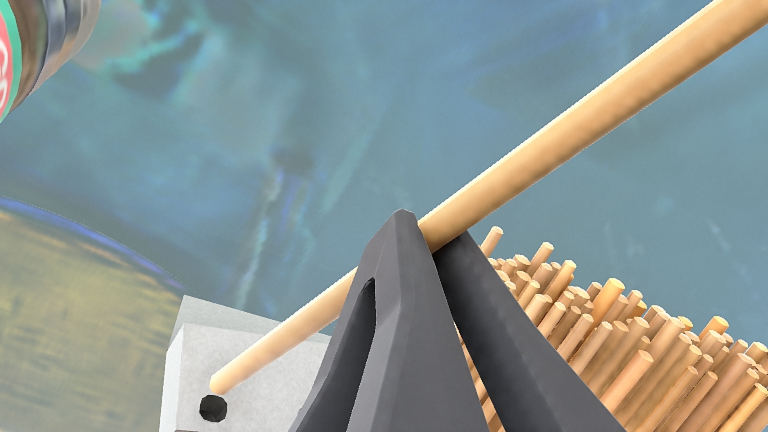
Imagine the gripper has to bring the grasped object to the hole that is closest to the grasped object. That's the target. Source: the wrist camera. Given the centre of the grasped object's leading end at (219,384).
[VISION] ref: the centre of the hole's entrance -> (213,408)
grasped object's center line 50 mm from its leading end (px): (273,345)
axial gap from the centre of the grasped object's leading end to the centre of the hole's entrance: 17 mm
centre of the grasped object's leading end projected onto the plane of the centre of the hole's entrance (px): (205,402)
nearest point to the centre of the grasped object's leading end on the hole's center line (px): (228,390)
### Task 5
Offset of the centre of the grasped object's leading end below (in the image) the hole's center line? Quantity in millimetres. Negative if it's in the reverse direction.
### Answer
-1
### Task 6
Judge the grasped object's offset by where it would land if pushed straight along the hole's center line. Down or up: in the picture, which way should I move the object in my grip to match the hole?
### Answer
down
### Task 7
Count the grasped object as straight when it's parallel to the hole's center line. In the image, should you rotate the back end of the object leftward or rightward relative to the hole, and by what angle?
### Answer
Leftward, 2°
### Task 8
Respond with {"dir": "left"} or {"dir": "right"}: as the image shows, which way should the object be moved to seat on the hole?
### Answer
{"dir": "right"}
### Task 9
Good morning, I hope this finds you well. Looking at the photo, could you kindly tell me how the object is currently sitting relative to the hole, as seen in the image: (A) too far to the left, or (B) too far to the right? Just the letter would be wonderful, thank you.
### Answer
A
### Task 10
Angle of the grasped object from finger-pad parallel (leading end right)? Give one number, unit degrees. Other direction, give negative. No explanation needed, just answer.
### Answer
0
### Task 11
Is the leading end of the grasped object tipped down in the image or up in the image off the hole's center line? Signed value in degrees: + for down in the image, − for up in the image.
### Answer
-10
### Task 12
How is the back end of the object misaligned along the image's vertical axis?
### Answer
Tilted down
